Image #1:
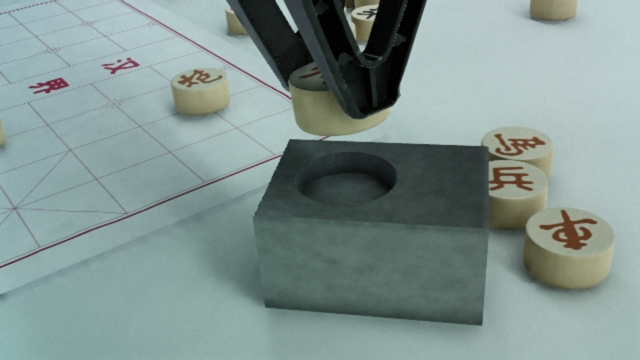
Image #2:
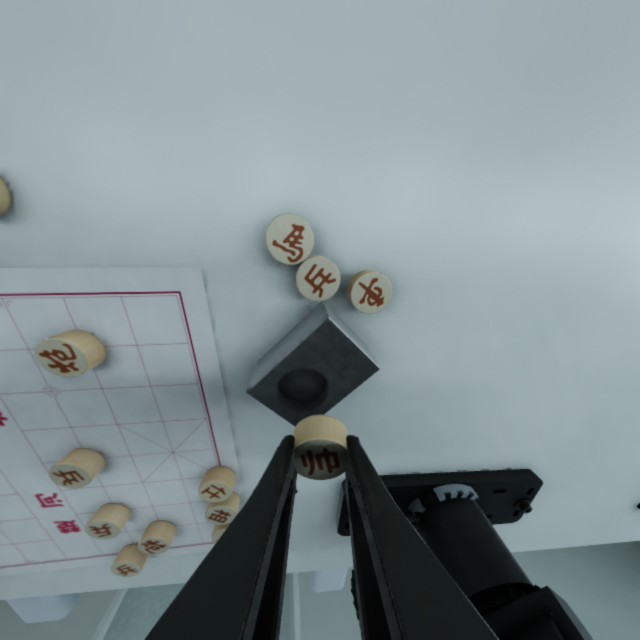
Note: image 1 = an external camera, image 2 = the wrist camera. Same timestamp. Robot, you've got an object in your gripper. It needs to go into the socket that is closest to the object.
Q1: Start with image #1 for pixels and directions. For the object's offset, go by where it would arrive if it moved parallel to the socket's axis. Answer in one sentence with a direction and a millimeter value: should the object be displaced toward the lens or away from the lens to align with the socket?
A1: It should be displaced 9.2 mm away from the lens.
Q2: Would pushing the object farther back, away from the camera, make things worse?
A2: No
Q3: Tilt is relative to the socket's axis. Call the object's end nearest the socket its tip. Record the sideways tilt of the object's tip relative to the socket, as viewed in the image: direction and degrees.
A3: Right, 4.9°
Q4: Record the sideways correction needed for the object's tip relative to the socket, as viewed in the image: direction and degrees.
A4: Left, 4.9°
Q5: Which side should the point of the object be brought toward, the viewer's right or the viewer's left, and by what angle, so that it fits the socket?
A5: The viewer's left, 4.9°
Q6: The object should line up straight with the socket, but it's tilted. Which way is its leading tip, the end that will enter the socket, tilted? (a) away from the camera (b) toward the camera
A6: b
